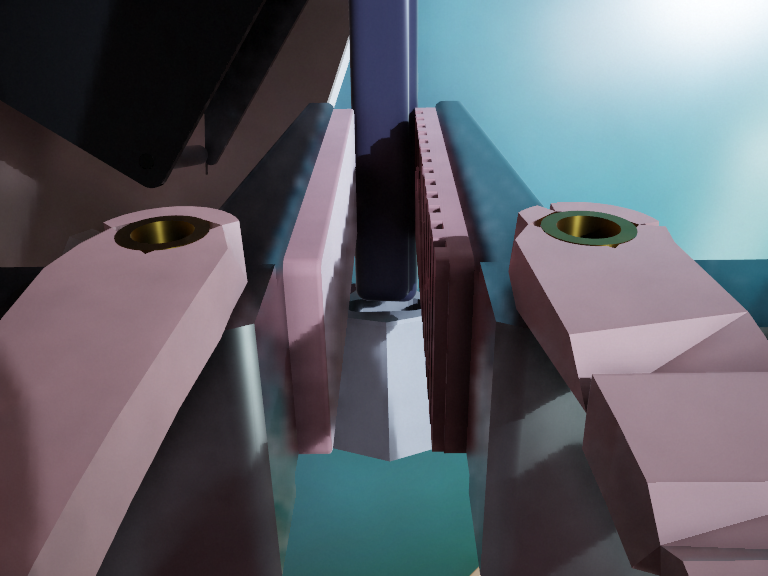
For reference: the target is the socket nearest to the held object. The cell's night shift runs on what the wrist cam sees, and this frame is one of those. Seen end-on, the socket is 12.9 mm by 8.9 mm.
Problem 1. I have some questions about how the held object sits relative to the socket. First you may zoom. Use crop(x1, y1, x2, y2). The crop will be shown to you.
crop(230, 80, 540, 390)
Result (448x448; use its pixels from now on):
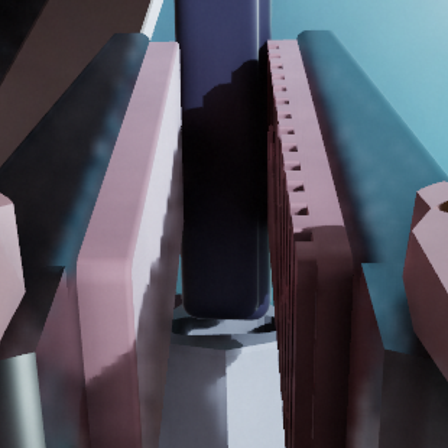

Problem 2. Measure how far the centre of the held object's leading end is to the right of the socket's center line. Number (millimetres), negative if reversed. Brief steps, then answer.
Leading end at [227, 316], socket at [224, 324]
Gap along the axis ≈ 1.6 mm
Pushed straight in, it lands at [227, 329]
Its miss has a component of 2.6 px right
Scale that way ≈ 8.67 px/mm
Offset = 2.6 / 8.67 = 0.3 mm
=> 0.3

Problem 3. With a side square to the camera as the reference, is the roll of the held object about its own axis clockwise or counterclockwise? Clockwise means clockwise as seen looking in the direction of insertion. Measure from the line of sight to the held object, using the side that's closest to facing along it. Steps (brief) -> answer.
Across its leading end, its midline runs from [184, 314] to [270, 317]
Square to the camera, that would run from [184, 316] to [270, 315]
So it's rolled about 8° clockwise
=> clockwise

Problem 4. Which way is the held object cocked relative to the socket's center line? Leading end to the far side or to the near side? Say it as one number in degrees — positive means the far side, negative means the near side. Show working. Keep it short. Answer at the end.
If it were straight, the held object would be seen about 77° from end-on
It's seen about 72° from end-on
Its rear end leans 77 - 72 = 5° to the near side, so its leading end points to the far side
=> 5

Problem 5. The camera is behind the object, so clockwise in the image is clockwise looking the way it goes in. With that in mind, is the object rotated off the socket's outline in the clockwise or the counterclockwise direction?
It's rotated off in the clockwise direction.

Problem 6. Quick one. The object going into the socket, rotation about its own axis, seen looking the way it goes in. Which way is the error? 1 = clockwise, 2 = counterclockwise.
1

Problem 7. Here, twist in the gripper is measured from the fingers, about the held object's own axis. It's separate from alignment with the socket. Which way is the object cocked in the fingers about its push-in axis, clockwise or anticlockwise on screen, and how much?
clockwise, 7°
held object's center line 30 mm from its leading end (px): [223, 45]
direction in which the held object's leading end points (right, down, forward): [0.01, 0.96, 0.29]
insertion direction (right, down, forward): [0.02, 0.98, 0.22]
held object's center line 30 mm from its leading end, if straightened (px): [220, 44]
